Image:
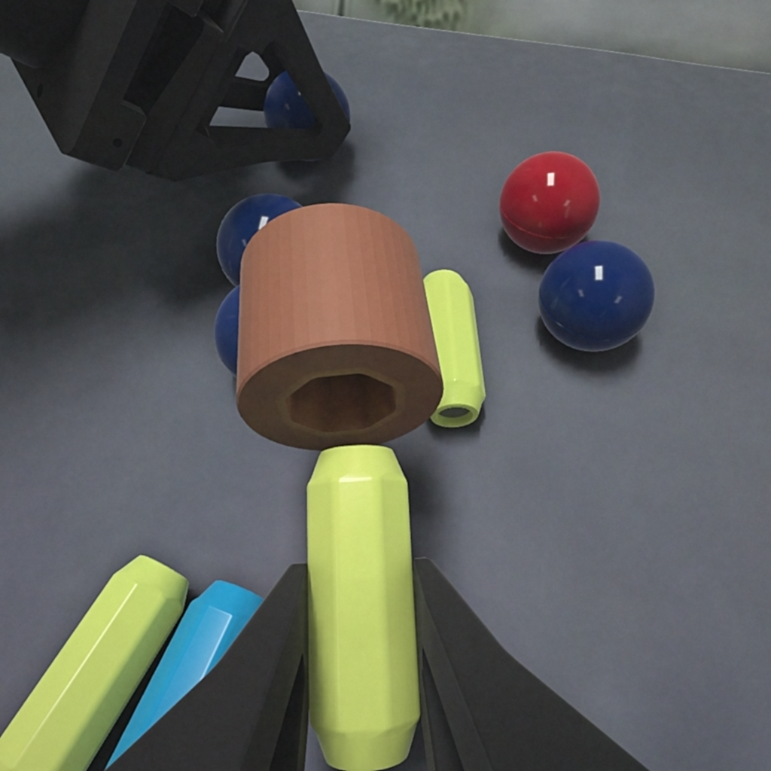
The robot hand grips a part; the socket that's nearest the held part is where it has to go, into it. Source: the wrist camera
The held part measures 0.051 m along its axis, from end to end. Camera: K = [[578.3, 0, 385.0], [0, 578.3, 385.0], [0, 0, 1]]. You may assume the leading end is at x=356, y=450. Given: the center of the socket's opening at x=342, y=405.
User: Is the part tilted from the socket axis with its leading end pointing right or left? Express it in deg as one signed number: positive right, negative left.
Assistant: 3

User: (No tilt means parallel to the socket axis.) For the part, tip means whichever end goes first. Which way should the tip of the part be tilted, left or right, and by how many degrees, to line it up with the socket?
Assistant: Left, 3 degrees

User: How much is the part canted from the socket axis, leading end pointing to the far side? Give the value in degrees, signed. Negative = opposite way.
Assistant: -17

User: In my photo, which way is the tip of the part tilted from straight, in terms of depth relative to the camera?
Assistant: Toward the camera

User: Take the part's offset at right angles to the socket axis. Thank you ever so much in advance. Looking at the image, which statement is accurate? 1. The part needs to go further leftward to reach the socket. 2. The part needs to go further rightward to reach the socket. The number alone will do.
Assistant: 1

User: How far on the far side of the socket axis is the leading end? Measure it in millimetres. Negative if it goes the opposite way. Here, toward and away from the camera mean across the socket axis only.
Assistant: 8.8

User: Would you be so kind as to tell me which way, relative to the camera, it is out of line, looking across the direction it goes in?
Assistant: Away from the camera

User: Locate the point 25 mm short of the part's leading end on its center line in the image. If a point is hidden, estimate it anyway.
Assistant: x=361, y=589

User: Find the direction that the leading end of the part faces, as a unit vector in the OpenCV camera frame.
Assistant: [-0.05, -0.96, 0.27]

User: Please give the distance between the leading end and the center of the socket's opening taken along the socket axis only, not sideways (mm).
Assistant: 5.1

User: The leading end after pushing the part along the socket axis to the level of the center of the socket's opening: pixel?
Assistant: x=354, y=427
